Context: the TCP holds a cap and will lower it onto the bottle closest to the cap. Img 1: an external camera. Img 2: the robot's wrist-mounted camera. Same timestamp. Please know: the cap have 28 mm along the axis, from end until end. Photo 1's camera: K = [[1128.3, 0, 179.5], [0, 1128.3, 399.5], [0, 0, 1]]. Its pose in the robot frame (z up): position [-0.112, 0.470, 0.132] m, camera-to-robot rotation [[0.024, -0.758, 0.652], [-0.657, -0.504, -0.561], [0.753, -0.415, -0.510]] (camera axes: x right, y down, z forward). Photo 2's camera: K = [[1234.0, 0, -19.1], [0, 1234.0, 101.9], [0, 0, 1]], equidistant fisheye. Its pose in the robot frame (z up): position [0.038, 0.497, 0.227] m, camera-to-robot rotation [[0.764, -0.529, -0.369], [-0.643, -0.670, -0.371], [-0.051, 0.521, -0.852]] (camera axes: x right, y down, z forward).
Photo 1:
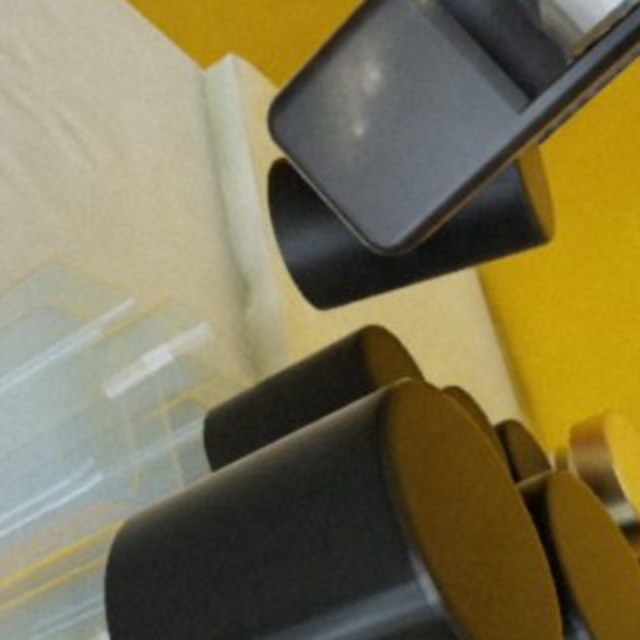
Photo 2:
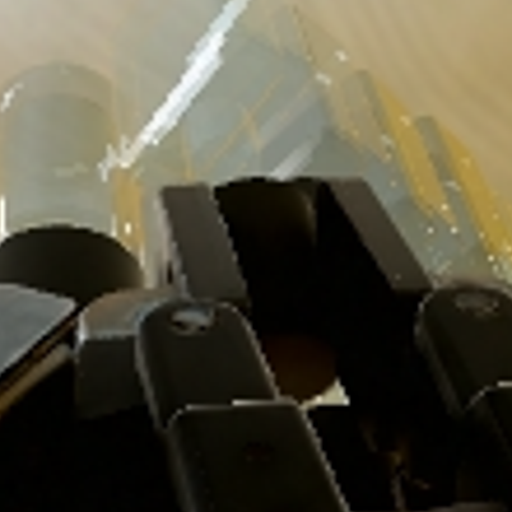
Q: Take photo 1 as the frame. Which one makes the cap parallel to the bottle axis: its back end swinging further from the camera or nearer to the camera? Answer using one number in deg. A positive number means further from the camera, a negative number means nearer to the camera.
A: -1
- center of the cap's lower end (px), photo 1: (304, 234)
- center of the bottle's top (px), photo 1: (190, 339)
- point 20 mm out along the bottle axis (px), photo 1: (316, 266)
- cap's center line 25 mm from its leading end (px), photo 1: (508, 165)
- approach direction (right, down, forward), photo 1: [-0.75, 0.41, 0.51]
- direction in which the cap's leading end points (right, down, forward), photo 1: [-0.85, 0.24, 0.47]
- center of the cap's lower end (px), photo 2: (248, 221)
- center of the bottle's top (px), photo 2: (224, 167)
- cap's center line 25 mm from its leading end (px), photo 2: (272, 361)
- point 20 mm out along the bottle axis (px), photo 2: (239, 242)
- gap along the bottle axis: 20 mm
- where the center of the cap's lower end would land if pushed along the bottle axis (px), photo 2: (232, 146)
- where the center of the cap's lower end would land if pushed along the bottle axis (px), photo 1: (177, 310)
